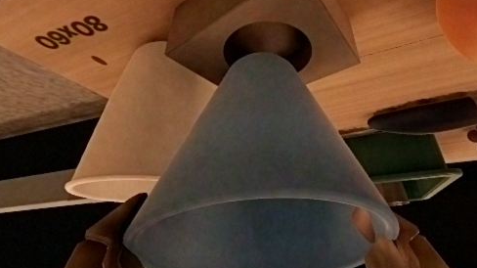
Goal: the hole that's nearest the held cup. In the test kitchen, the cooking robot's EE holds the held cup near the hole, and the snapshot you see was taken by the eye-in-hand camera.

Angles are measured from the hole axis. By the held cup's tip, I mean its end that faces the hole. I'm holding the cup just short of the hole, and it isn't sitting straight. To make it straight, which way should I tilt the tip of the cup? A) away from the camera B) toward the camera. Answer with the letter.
B
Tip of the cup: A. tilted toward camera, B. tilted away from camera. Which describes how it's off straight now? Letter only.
B
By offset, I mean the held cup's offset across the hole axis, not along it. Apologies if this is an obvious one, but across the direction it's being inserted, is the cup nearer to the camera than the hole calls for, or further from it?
further
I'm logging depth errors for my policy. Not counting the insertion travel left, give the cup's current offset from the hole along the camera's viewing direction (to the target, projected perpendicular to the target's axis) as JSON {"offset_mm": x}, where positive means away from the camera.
{"offset_mm": 11.5}
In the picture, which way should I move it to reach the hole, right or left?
right
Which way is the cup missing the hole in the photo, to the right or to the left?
It's missing it to the left.
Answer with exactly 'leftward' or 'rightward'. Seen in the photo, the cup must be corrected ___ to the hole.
rightward
